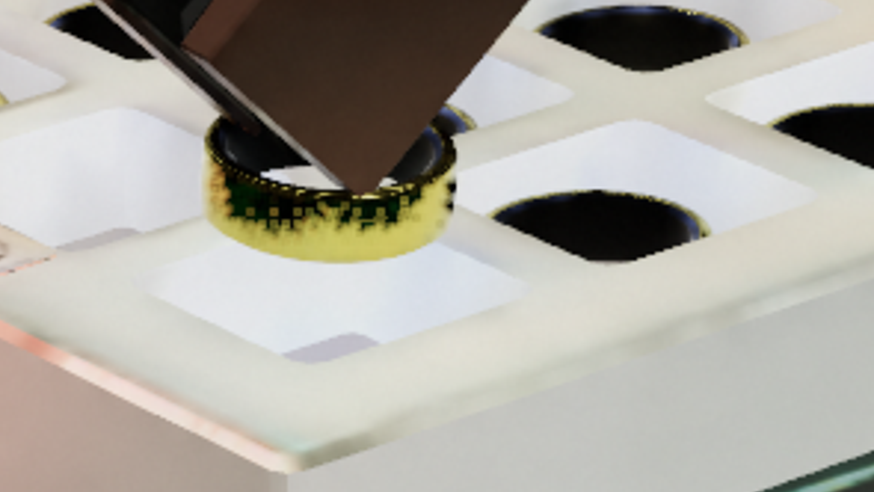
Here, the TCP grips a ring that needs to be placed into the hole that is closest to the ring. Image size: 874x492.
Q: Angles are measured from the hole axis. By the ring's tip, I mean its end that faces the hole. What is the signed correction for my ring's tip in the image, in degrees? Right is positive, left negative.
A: 4°

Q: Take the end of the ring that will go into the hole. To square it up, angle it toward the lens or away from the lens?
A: Toward the lens

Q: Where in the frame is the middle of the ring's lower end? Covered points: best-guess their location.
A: (326, 213)

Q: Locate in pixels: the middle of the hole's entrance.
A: (331, 285)

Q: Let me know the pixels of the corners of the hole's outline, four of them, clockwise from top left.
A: (124, 279), (352, 207), (539, 290), (308, 366)

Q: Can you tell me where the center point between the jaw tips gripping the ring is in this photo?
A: (224, 83)

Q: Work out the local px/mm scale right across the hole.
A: 10.8

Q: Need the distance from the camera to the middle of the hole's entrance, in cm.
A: 70.5 cm

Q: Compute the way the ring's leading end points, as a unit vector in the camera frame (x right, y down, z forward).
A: [-0.05, 0.91, 0.42]

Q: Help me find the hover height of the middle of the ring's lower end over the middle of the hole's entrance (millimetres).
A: 7

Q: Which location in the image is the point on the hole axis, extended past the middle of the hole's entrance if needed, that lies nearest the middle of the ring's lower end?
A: (330, 213)

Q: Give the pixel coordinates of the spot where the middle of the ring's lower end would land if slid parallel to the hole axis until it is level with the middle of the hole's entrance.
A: (327, 284)

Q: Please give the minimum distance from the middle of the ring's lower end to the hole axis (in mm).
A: 0
